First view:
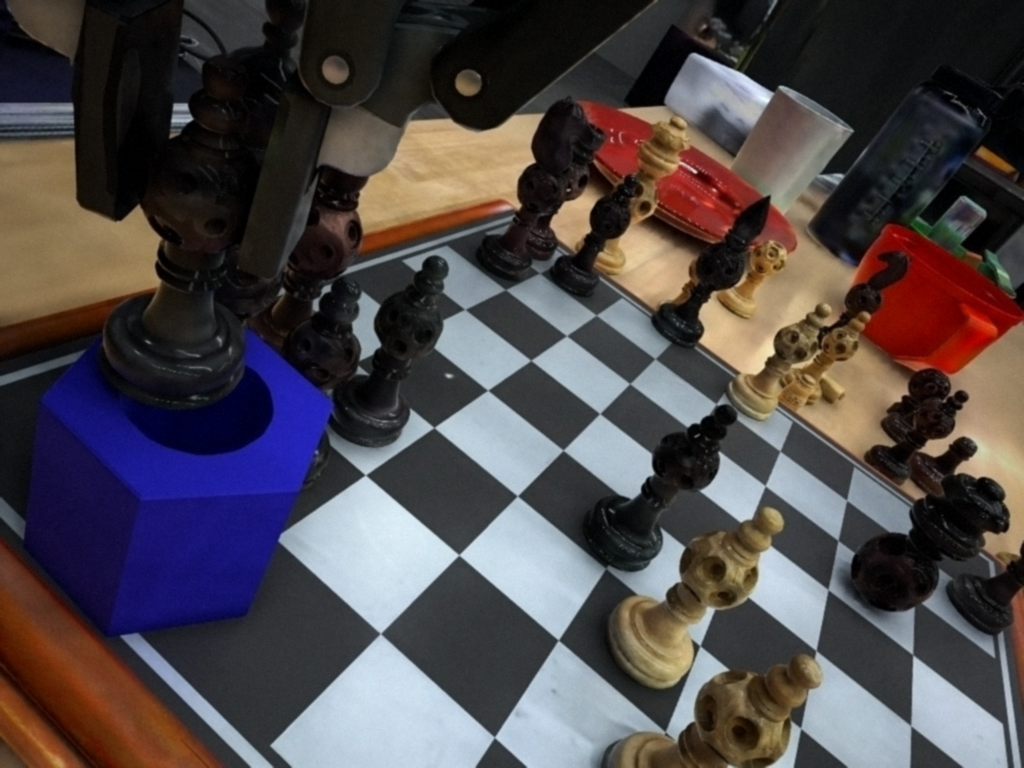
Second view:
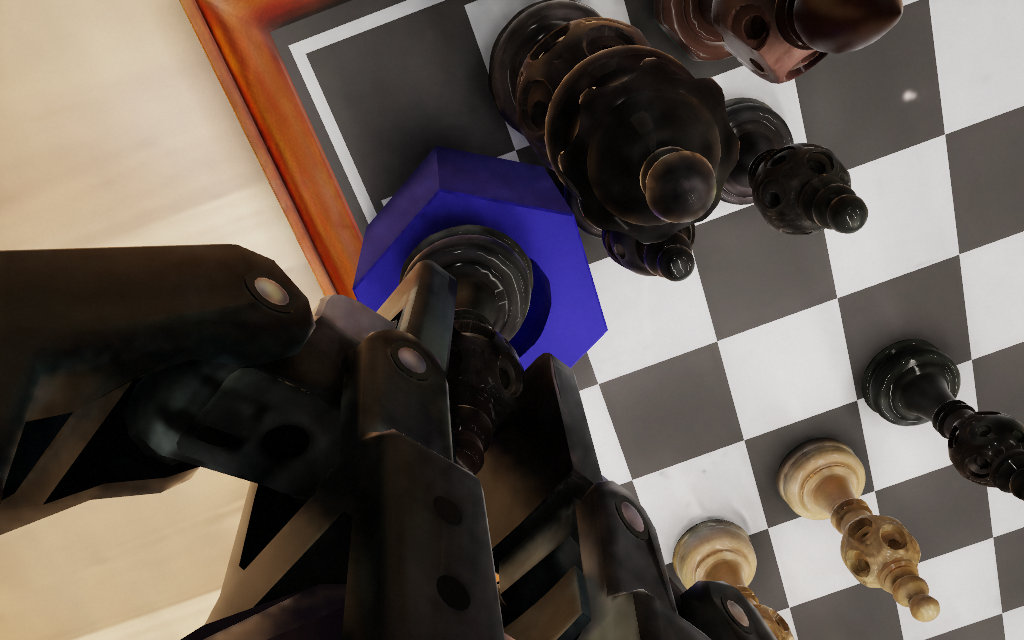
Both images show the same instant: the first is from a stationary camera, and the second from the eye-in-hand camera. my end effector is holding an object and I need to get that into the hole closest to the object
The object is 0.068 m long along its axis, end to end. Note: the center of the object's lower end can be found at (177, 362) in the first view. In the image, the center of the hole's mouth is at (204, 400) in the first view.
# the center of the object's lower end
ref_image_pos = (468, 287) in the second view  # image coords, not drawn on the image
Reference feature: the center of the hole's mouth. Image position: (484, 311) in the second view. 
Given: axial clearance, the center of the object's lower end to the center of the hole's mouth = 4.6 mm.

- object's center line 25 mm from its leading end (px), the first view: (192, 271)
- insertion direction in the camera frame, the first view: [-0.43, 0.72, 0.54]
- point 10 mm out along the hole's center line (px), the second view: (487, 328)
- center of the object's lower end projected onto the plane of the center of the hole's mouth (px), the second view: (467, 280)
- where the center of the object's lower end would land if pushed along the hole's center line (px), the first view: (173, 378)
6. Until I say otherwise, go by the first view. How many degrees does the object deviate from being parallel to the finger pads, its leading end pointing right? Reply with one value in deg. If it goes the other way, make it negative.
1
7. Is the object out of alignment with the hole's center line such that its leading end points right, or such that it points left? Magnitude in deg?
3° right
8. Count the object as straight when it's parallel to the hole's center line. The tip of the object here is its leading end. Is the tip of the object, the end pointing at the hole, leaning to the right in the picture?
Yes
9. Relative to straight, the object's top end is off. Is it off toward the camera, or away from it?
toward
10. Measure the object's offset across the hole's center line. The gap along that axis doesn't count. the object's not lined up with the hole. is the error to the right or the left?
to the left
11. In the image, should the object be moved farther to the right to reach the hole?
Yes
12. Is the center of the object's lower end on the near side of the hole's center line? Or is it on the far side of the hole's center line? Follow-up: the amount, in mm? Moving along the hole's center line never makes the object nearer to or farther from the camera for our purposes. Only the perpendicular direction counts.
5 mm to the far side
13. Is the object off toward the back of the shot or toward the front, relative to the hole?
Toward the back
